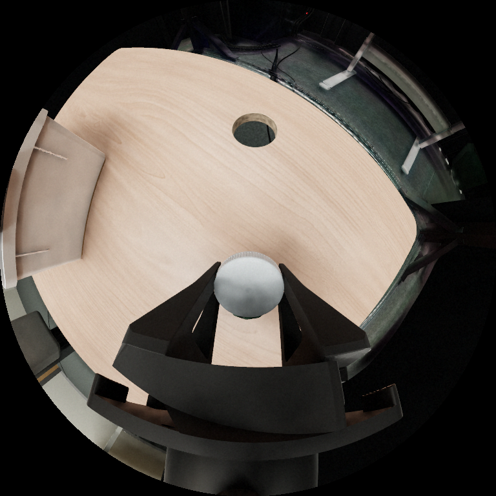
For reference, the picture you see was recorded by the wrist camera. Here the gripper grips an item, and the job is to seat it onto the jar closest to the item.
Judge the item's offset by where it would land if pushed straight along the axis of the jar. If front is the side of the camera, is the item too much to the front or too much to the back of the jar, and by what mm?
Too much to the front, 13.5 mm.

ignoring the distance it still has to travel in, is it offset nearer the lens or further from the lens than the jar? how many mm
nearer the lens, 13.5 mm

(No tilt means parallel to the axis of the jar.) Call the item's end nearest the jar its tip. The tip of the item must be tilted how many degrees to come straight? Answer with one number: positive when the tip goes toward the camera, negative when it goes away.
-13°

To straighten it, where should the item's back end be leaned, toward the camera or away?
It should be leaned toward the camera.

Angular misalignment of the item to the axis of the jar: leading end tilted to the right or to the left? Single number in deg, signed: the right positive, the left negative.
1
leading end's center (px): (249, 282)
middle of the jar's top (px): (248, 297)
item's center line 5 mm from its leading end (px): (248, 287)
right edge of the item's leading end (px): (282, 283)
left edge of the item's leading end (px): (216, 281)
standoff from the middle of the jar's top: 9.7 mm
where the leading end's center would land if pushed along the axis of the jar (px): (249, 278)
